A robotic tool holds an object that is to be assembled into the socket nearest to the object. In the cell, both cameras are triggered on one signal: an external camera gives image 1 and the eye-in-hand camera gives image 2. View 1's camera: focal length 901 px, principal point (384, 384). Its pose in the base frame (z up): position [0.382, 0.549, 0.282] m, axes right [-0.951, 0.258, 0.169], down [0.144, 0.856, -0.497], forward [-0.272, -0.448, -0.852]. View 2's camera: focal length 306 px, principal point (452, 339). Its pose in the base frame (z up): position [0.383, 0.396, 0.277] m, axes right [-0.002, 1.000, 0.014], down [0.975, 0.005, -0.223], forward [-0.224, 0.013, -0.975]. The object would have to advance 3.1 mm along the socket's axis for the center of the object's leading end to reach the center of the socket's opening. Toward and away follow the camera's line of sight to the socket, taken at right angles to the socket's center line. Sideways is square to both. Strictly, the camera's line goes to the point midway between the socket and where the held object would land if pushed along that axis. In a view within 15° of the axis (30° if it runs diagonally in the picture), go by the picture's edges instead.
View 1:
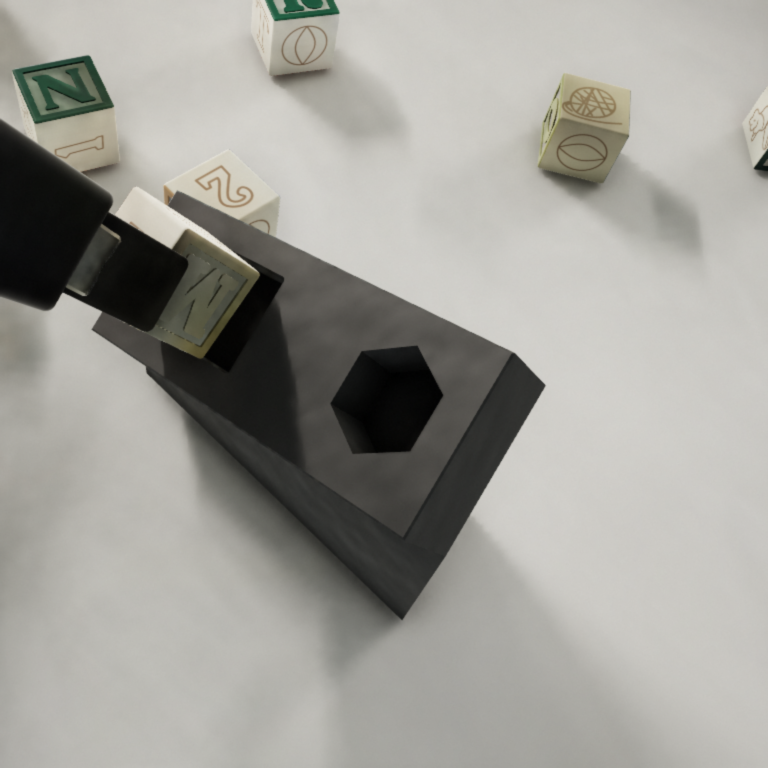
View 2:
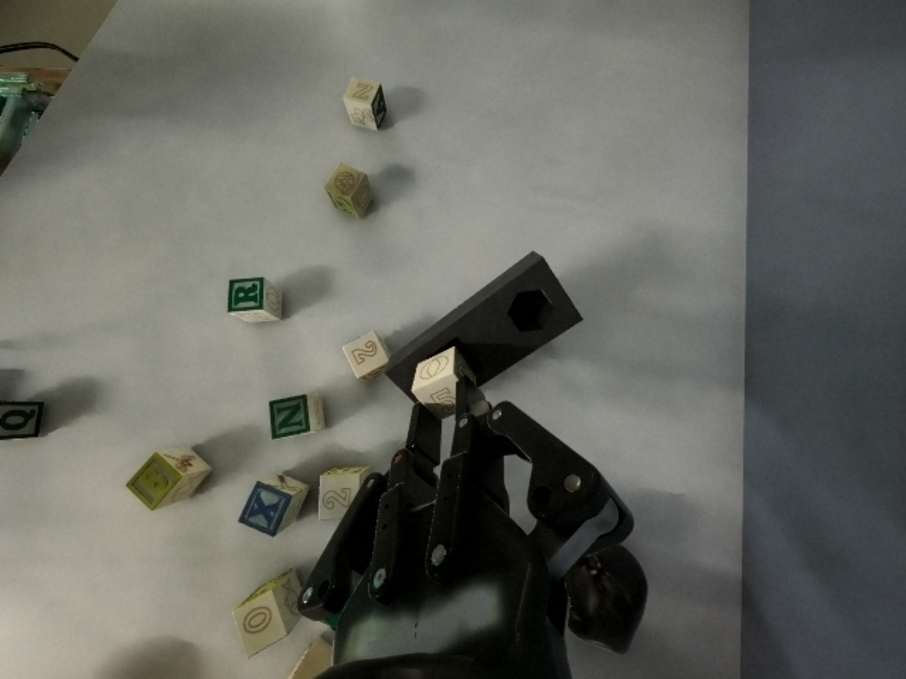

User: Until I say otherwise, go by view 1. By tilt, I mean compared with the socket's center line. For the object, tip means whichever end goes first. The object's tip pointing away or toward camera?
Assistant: toward
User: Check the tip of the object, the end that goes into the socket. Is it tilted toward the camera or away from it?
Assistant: Toward the camera
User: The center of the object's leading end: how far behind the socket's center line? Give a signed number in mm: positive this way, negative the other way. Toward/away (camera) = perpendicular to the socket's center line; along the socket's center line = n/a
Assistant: +4.1
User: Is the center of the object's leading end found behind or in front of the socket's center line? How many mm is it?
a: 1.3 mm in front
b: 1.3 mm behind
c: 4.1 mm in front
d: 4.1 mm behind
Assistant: d
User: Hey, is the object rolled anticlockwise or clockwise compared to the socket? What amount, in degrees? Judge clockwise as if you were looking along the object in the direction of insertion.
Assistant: Clockwise, 8 degrees
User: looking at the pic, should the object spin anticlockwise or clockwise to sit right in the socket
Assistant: anticlockwise
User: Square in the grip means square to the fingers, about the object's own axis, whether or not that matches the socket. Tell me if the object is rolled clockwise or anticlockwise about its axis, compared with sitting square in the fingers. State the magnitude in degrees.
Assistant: Clockwise, 7 degrees
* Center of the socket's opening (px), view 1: (219, 305)
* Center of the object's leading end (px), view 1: (205, 294)
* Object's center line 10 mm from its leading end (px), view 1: (181, 280)
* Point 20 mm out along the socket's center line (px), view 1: (176, 277)
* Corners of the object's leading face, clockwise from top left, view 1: (208, 231), (262, 274), (202, 361), (152, 312)
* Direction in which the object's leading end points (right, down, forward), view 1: [0.53, 0.31, 0.79]
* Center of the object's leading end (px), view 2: (447, 370)
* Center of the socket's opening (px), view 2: (452, 365)
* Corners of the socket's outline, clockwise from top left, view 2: (419, 362), (456, 336), (484, 368), (447, 392)
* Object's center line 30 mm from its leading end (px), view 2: (444, 398)
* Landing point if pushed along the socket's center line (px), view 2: (447, 368)
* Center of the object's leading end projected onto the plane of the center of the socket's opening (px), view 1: (211, 298)
